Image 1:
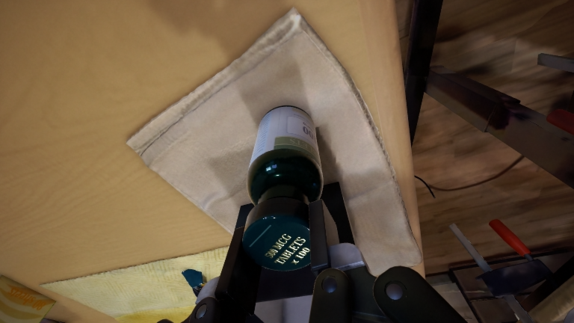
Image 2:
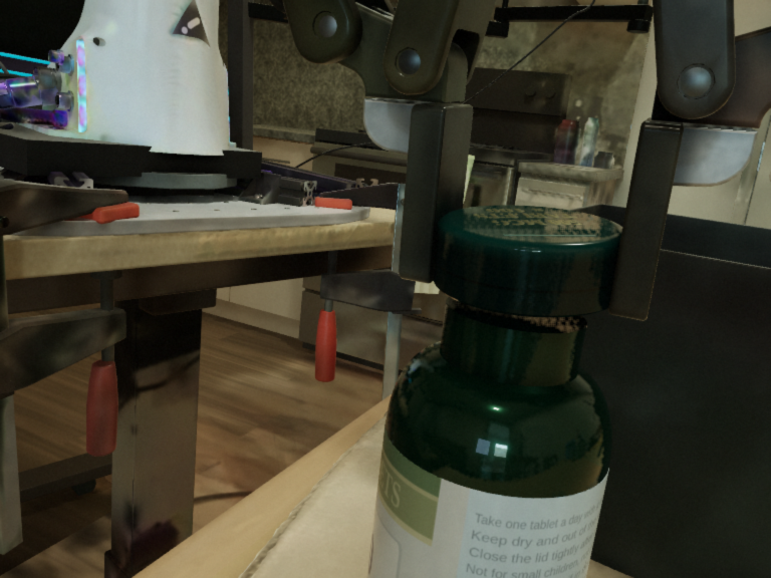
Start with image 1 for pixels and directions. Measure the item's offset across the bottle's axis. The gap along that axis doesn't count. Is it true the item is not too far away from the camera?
No

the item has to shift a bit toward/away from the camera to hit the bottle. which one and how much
toward, 2 mm

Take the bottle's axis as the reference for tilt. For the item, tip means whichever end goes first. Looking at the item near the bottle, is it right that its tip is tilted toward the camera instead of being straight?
No
